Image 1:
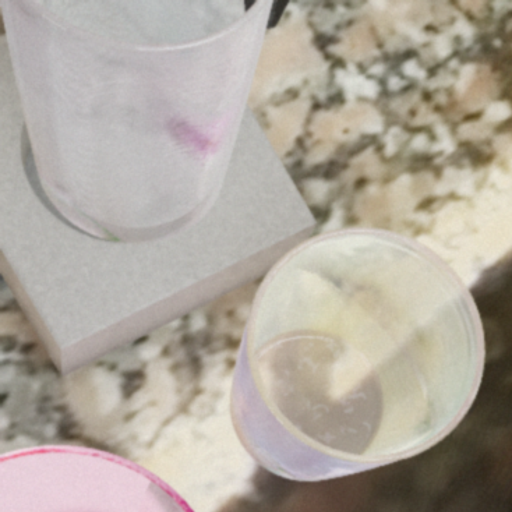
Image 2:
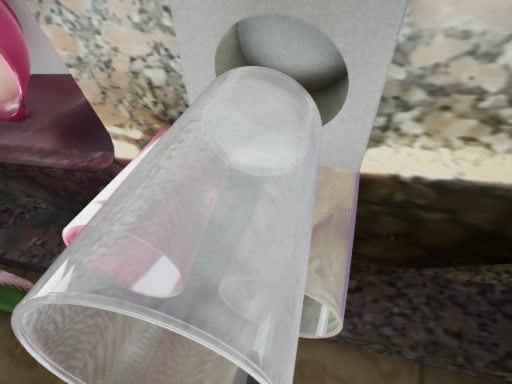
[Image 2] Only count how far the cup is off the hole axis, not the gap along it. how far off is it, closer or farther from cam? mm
farther, 11.3 mm

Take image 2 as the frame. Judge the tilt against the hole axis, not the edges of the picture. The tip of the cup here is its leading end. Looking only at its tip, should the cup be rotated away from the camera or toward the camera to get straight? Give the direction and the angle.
Toward the camera, 10°

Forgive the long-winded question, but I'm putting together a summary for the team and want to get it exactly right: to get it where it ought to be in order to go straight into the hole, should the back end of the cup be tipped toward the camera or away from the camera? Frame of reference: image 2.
Away
